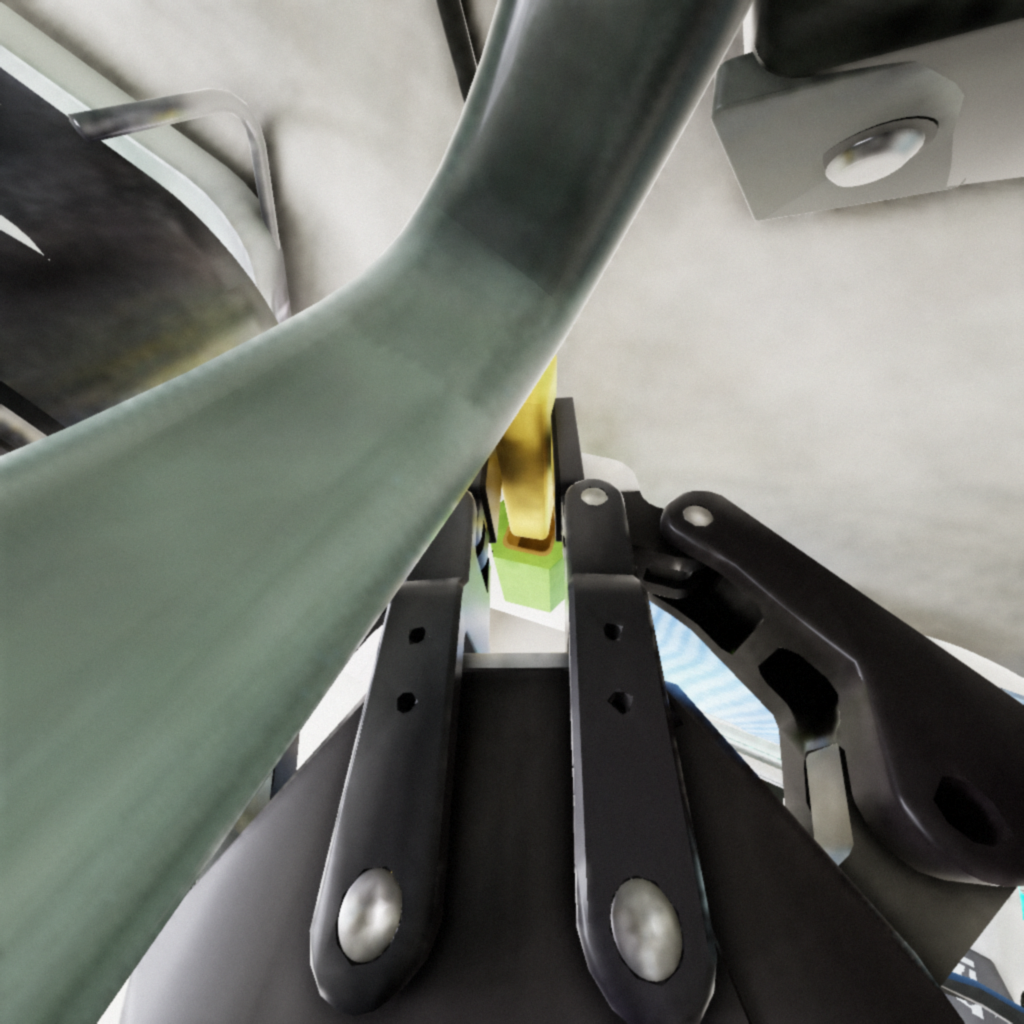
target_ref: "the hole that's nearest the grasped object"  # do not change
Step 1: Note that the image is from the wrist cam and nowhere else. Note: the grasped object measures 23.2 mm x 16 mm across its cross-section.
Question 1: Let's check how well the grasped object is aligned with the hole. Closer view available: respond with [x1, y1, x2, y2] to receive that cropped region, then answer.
[390, 350, 640, 600]
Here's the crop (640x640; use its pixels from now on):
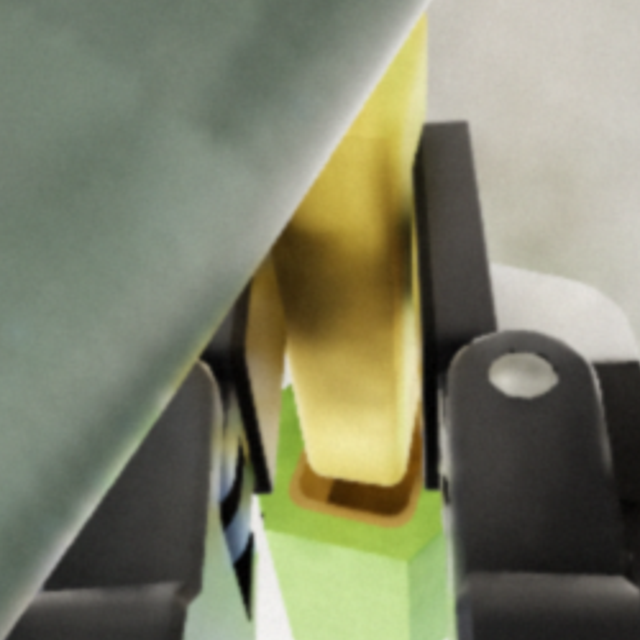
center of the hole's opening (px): (368,445)
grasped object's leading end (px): (366,426)
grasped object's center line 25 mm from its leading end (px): (359,339)
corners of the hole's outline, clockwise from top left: (337,378), (438,396), (403,520), (292,497)
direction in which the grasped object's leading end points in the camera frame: [0.09, 0.51, 0.86]
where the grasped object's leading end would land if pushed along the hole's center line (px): (366,430)
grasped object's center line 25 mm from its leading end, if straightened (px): (358,322)
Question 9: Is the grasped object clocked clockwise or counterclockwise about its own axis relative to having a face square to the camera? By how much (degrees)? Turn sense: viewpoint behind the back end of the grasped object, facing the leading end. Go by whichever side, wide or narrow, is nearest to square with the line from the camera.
14° clockwise
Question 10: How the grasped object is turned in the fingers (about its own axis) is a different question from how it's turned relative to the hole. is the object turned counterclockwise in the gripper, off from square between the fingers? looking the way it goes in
no
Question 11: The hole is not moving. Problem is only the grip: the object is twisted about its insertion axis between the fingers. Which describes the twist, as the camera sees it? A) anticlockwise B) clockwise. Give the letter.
B
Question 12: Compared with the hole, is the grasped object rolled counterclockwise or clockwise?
counterclockwise
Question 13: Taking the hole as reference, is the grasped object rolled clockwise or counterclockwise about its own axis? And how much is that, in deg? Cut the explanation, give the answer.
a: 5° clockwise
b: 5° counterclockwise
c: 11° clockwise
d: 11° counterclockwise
b
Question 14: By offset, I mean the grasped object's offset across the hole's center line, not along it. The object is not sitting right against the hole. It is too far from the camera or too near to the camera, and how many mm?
Too far from the camera, by 3.1 mm.
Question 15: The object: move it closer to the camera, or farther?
Closer
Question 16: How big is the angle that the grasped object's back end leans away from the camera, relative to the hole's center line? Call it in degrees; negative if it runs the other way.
-7
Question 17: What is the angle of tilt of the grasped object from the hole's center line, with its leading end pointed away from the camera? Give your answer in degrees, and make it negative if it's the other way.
7
